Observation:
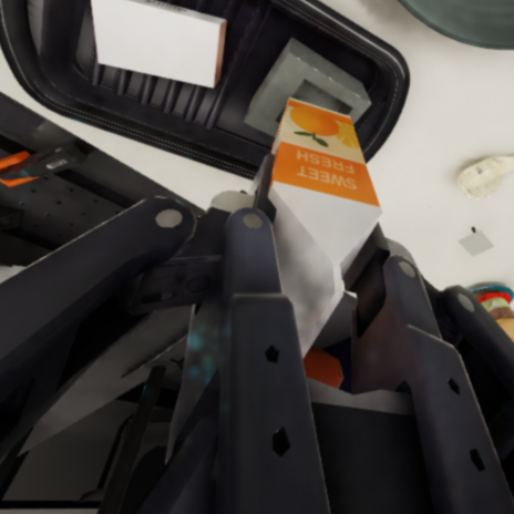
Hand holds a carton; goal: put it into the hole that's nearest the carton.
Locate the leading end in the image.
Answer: (310, 132)

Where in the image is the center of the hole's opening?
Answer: (314, 114)

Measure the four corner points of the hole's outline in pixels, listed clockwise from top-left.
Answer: (304, 78), (353, 108), (322, 145), (274, 120)

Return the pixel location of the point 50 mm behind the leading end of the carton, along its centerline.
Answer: (310, 188)

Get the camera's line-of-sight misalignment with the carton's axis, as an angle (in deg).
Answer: 30°

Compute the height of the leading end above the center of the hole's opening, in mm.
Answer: 20 mm

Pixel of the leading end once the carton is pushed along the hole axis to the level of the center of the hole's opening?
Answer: (310, 115)

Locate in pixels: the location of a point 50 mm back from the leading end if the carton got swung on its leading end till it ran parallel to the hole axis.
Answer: (312, 196)

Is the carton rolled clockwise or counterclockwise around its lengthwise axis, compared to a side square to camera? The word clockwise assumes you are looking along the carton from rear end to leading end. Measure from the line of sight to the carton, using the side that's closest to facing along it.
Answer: clockwise

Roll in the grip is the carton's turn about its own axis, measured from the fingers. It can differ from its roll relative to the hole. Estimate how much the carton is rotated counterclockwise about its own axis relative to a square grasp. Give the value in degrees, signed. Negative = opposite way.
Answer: 7

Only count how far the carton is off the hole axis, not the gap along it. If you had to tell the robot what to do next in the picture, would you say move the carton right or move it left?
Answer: I'd say move it right.

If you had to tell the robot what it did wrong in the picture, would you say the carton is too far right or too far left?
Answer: I'd say it's too far left.

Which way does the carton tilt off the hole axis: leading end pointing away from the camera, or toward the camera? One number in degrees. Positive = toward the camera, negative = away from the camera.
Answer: -5

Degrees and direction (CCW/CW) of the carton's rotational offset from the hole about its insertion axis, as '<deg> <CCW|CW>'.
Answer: 14 CCW
